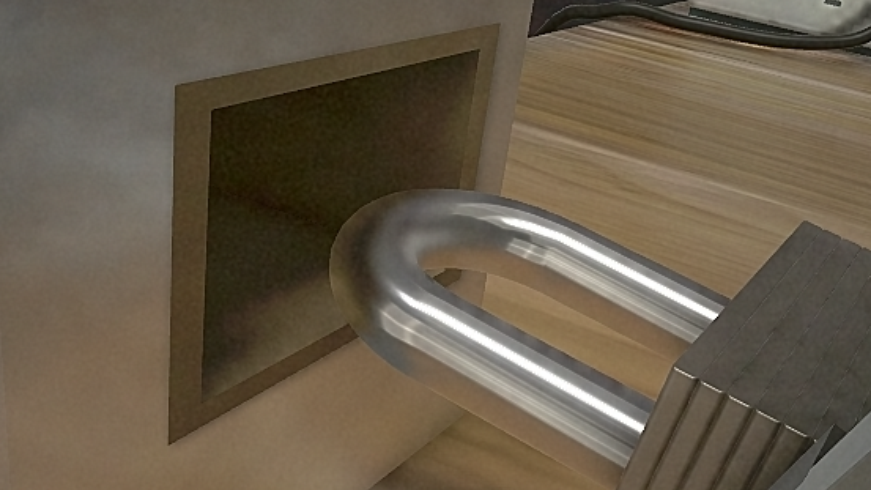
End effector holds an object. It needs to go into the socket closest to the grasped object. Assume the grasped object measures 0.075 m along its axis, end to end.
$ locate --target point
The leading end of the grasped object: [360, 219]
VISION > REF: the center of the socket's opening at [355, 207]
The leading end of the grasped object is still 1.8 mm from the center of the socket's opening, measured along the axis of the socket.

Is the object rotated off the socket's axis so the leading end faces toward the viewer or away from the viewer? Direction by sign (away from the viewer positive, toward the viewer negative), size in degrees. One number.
-4

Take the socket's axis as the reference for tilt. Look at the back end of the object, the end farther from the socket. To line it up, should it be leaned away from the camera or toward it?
Toward it

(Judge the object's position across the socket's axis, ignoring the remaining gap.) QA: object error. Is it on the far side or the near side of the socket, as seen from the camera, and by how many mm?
Near side, 1.3 mm

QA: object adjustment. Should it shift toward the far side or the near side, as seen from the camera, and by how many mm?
Far side, 1.3 mm

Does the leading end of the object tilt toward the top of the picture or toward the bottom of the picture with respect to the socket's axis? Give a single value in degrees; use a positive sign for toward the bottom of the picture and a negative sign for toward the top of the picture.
-8

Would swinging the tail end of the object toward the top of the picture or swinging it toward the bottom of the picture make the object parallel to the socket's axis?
Up

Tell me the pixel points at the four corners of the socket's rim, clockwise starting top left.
[211, 109], [480, 48], [446, 269], [200, 404]

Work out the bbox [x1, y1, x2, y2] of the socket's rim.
[200, 48, 480, 404]

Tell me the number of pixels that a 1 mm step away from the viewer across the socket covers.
5.1

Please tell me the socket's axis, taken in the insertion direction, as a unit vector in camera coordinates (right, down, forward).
[-0.86, -0.34, 0.37]

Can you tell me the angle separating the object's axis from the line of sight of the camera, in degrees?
65

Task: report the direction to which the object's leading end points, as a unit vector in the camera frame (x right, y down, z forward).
[-0.84, -0.47, 0.28]

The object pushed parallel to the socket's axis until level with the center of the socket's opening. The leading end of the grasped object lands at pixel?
[345, 214]
